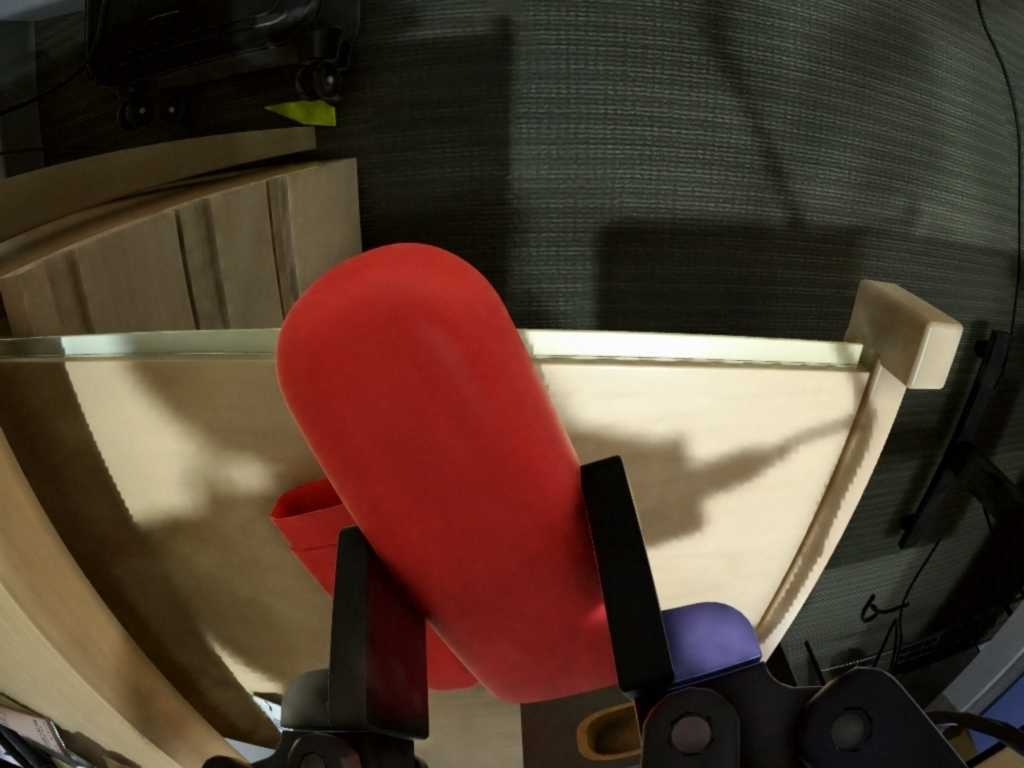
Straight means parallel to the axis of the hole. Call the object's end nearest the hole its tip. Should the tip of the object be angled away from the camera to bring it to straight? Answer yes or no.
no
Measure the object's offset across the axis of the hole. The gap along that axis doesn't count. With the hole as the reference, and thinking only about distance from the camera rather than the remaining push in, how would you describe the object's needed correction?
Further from the camera
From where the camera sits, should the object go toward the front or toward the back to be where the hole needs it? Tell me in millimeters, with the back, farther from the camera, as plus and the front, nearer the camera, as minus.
+13.9 mm
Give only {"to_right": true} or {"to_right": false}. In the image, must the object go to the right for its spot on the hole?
{"to_right": true}
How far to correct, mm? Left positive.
-9.1 mm
